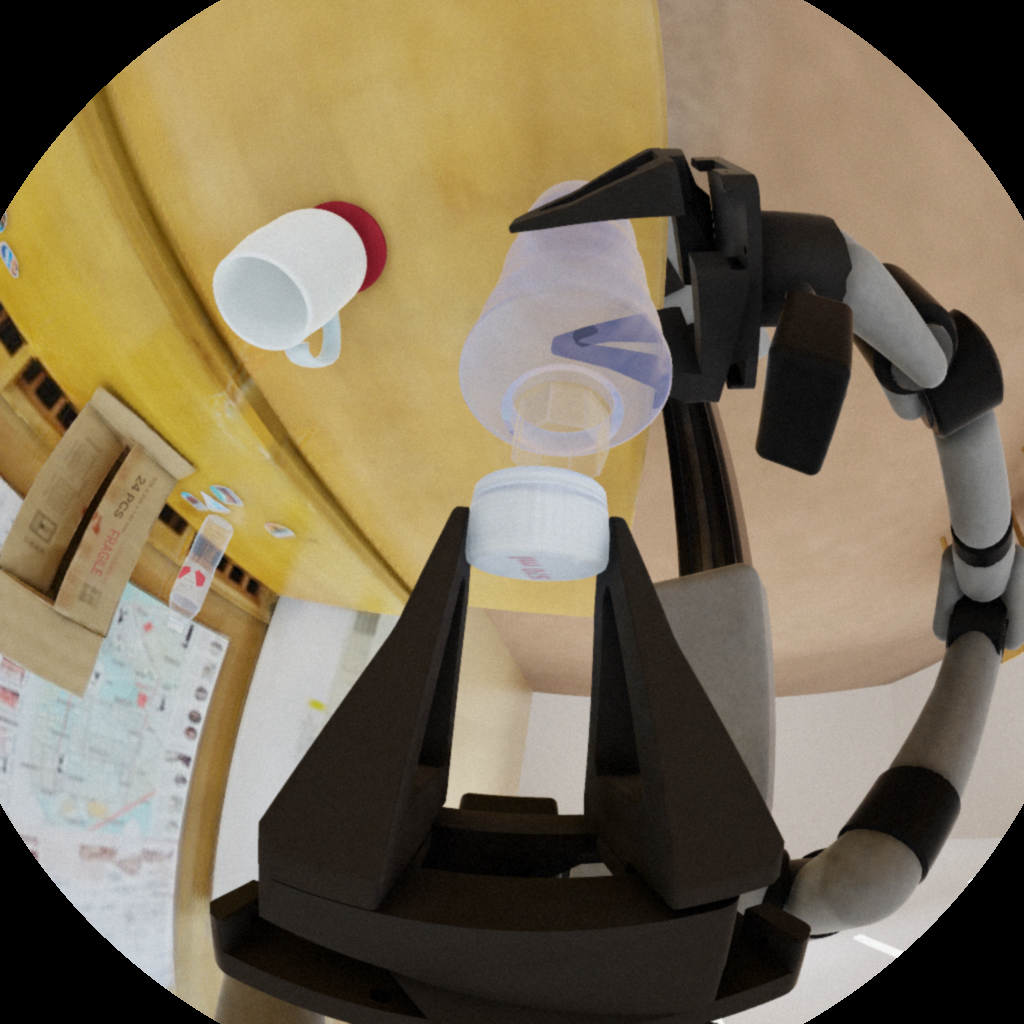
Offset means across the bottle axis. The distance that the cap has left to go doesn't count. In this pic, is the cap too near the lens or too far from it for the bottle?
Too near
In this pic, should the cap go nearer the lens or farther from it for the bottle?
Farther
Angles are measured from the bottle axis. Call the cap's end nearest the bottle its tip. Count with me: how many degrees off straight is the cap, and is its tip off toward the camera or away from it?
13.7 degrees, toward the camera.
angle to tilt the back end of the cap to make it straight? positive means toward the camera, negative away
+13.7°
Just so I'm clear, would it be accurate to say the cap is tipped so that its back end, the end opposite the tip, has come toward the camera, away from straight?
No
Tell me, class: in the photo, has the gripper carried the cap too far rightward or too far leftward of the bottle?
It has carried it too far leftward.
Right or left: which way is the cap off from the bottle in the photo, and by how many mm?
Left, 3.5 mm
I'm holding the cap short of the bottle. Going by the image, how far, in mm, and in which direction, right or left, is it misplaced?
3.5 mm, left
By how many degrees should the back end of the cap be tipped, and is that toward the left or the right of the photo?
4.0°, toward the left.
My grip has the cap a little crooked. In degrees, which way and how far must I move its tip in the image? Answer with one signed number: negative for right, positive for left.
-4.0°
